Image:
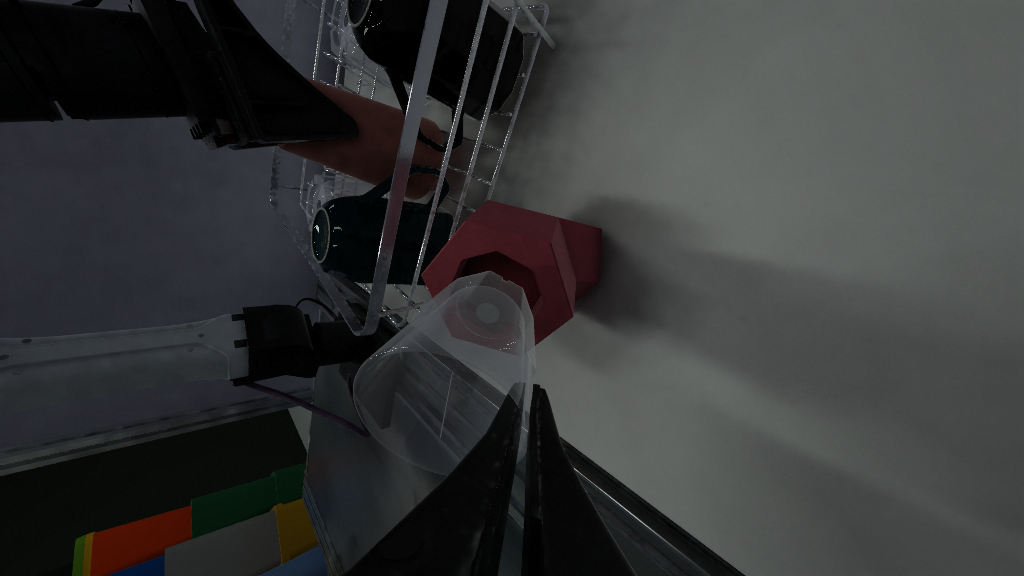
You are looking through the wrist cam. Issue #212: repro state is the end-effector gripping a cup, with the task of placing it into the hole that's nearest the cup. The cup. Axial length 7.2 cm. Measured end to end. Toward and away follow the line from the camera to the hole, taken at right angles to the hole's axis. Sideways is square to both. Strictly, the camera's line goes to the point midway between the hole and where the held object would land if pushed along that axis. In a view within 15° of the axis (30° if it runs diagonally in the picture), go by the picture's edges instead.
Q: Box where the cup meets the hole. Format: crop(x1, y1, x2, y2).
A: crop(390, 220, 680, 510)
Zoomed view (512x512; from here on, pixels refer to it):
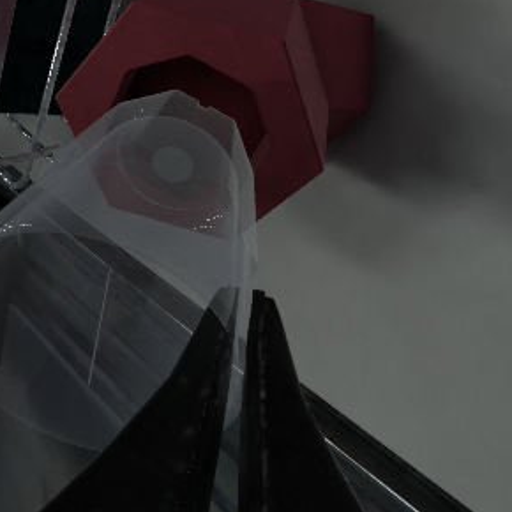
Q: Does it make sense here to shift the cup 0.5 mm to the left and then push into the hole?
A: Yes. It's already straight, so go ahead.
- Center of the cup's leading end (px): (174, 159)
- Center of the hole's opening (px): (185, 133)
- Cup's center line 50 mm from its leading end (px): (122, 276)
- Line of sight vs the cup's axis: 36°
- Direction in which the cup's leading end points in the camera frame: [0.18, -0.47, 0.86]
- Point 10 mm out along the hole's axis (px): (177, 149)
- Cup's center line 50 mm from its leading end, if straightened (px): (116, 276)
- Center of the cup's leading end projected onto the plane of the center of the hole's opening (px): (187, 135)
